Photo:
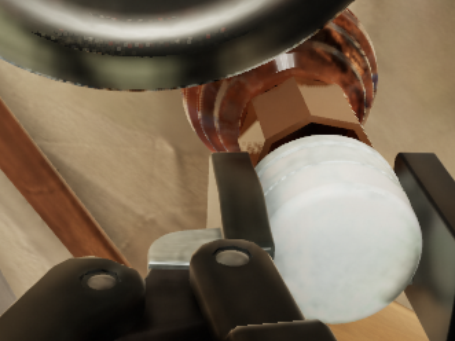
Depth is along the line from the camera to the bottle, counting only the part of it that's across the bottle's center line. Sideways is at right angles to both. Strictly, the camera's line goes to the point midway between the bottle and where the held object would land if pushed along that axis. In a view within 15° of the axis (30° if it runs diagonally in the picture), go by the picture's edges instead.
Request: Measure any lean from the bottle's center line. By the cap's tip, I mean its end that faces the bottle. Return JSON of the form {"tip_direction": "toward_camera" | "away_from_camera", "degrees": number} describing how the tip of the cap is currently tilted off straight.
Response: {"tip_direction": "away_from_camera", "degrees": 6}
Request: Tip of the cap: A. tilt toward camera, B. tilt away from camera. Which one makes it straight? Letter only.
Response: A
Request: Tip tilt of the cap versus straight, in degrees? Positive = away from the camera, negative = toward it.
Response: +6°
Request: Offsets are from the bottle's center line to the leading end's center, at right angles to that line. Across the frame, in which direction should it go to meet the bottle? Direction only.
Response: right
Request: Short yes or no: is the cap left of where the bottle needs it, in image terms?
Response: Yes
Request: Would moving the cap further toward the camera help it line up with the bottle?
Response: Yes
